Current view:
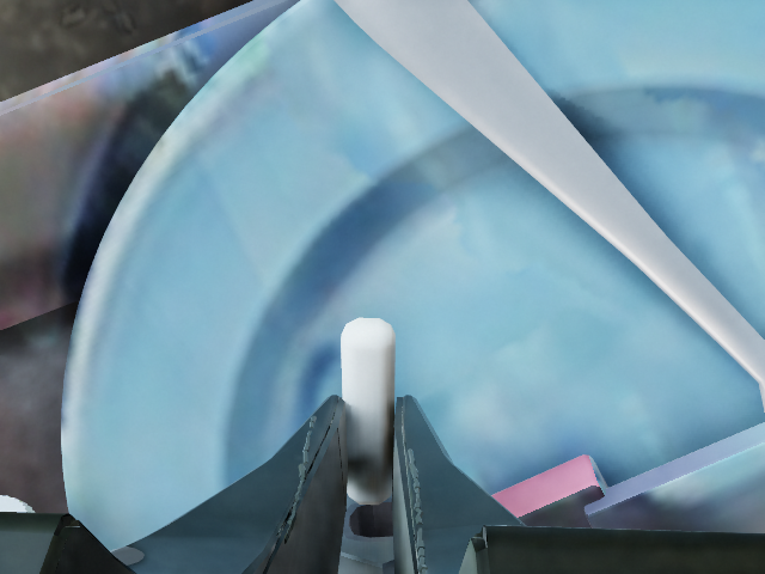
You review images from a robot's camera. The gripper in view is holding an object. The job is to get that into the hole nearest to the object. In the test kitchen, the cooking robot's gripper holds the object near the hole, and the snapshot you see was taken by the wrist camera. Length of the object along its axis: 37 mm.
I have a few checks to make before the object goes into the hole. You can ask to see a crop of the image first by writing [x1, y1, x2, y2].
[210, 264, 520, 574]
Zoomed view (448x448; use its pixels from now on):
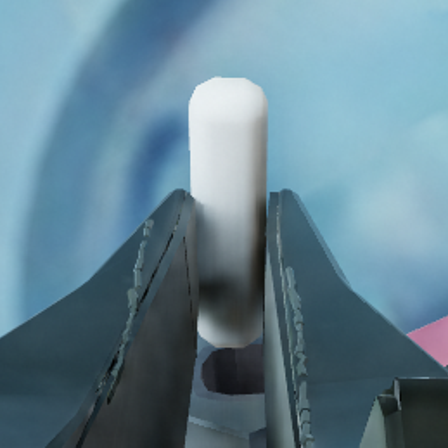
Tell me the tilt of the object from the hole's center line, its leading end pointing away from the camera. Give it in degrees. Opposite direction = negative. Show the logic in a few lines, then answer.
If it were straight, the object would be seen about 59° from end-on
It's seen about 45° from end-on
Its tail end leans 59 - 45 = 14° toward the camera, so its leading end points away from the camera
Final answer: 14
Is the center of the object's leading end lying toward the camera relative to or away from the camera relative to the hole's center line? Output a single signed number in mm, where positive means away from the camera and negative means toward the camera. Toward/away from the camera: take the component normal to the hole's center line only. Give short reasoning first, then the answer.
Leading end at (230, 335), hole at (252, 368)
Gap along the axis ≈ 2.7 mm
Pushed straight in, it lands at (232, 355)
Its miss has a component of 15.2 px away from the camera
Scale that way ≈ 4.45 px/mm
Offset = 15.2 / 4.45 = 3.4 mm
Final answer: 3.4
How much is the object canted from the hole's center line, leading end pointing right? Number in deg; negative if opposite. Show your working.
Leading end at (230, 335)
30 mm back along its center line: (228, 138)
If it were straight, that would be at (207, 107)
The difference has a component of 18.3 px right
At about 8.86 px/mm, that's 18.3 / 8.86 = 2.1 mm
Its tail end leans asin(2.1 / 30) = 4° that way, so its leading end points left
Final answer: -4
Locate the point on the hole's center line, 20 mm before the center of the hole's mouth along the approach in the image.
(237, 218)
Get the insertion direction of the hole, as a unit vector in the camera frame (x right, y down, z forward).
[0.09, 0.95, 0.30]
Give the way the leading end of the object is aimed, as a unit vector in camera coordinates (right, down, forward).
[0.00, 0.85, 0.53]
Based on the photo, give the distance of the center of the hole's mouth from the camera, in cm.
15.9 cm
